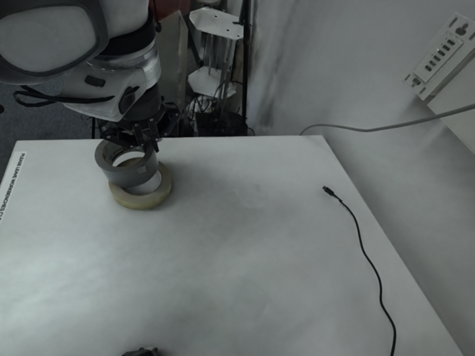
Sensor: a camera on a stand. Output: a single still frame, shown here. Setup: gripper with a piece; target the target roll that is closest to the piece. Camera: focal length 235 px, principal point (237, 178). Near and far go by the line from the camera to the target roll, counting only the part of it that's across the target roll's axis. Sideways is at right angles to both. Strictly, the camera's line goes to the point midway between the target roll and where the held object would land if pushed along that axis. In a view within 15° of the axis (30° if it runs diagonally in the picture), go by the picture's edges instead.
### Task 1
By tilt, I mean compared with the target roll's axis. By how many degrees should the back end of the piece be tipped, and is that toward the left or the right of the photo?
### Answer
9°, toward the right.
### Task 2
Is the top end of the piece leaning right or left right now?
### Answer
Left
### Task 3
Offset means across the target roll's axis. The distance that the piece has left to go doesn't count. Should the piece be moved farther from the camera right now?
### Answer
No
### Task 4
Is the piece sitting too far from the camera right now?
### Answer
Yes
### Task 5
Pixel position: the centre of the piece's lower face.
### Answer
(132, 166)
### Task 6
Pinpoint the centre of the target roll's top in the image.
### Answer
(140, 178)
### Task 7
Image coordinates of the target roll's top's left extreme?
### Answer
(108, 183)
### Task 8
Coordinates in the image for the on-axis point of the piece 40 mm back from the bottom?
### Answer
(126, 153)
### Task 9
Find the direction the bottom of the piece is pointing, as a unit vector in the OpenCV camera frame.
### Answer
[-0.08, 0.56, 0.83]
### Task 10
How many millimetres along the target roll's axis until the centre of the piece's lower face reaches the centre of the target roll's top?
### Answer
Unclear at this size: probably 0 to 34 mm. A closer look would settle it.
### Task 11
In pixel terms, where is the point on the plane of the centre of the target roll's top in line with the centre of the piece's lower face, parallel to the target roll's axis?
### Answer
(132, 168)
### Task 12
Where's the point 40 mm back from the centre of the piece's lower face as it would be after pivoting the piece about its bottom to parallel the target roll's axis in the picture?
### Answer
(129, 152)
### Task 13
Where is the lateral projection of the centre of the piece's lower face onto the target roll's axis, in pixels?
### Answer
(140, 176)
